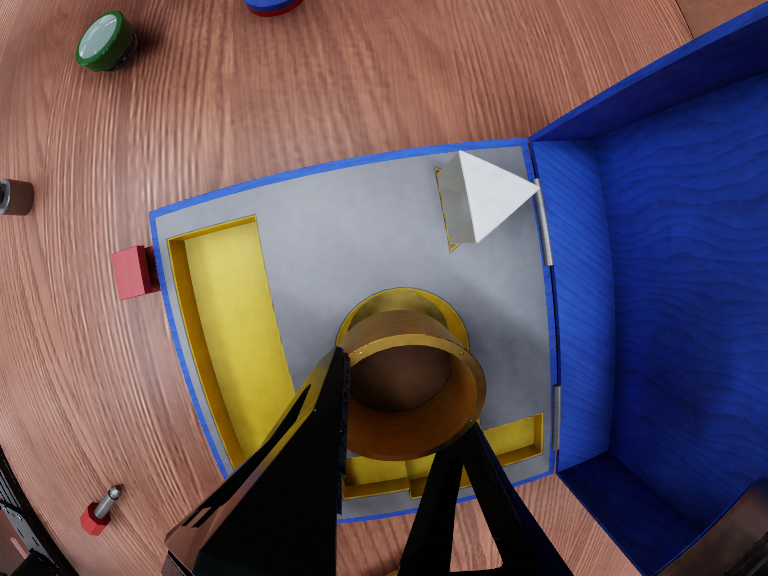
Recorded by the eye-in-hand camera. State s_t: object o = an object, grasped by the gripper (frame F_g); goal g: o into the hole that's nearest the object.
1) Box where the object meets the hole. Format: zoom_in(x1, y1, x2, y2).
zoom_in(290, 270, 530, 510)
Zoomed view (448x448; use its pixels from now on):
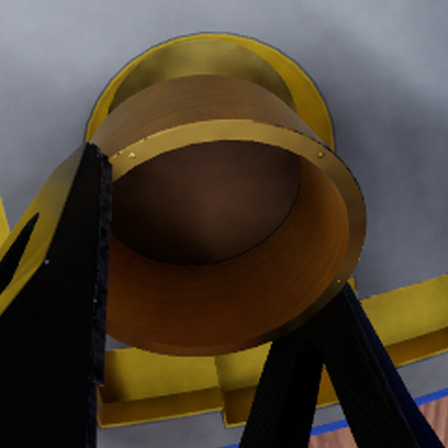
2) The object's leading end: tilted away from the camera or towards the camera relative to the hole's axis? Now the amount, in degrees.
15 degrees towards
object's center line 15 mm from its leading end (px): [207, 220]
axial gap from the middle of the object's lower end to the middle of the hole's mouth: 10 mm
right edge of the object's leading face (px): [309, 145]
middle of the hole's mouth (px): [211, 160]
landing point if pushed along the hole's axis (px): [194, 163]
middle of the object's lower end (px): [198, 178]
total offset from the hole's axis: 4 mm
